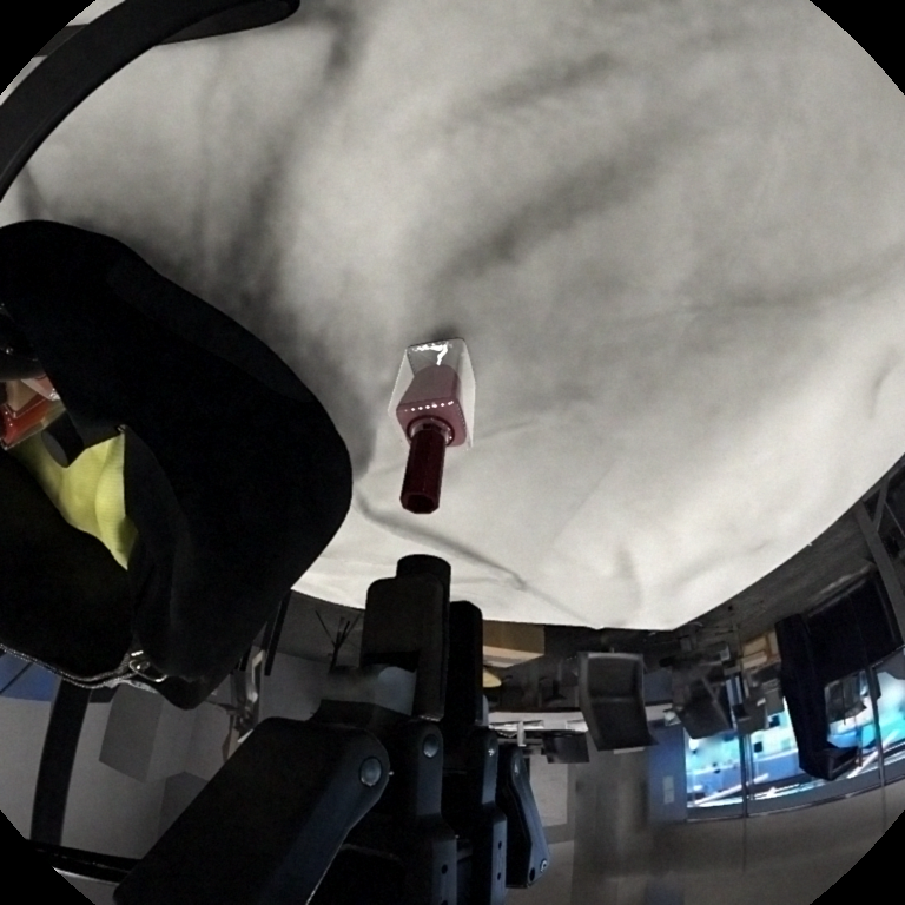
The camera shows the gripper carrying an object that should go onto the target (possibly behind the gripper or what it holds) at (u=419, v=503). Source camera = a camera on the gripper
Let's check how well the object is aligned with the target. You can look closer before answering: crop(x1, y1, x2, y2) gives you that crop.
crop(360, 470, 490, 600)
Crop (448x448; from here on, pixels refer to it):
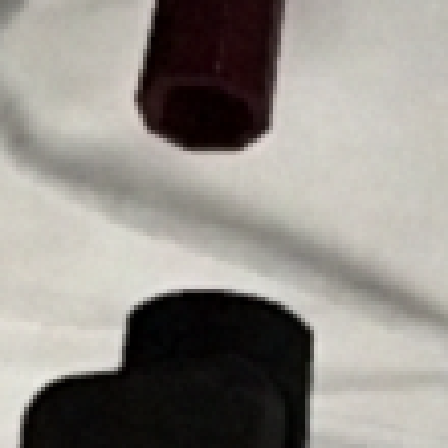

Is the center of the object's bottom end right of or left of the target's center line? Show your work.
Leading end at (219, 331), target at (202, 115)
Gap along the axis ≈ 17.6 mm
Pushed straight on, it lands at (240, 168)
Its miss has a component of 45.0 px right
Scale that way ≈ 10.66 px/mm
Offset = 45.0 / 10.66 = 4.2 mm
=> right

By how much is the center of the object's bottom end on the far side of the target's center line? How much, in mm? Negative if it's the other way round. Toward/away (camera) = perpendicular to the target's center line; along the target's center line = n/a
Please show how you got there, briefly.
Leading end at (219, 331), target at (202, 115)
Gap along the axis ≈ 17.6 mm
Pushed straight on, it lands at (240, 168)
Its miss has a component of 46.9 px farther from the camera
Scale that way ≈ 5.96 px/mm
Offset = 46.9 / 5.96 = 7.9 mm
=> 7.9

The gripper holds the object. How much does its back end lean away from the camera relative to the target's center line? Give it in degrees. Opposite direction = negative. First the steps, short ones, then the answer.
If it were straight, the object would be seen about 64° from end-on
It's seen about 64° from end-on
Its back end leans 64 - 64 = 0°
=> 0

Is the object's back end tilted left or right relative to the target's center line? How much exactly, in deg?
2 deg right
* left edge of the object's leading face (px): (125, 320)
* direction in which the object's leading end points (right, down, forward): [0.04, -0.74, 0.67]
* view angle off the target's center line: 55 deg
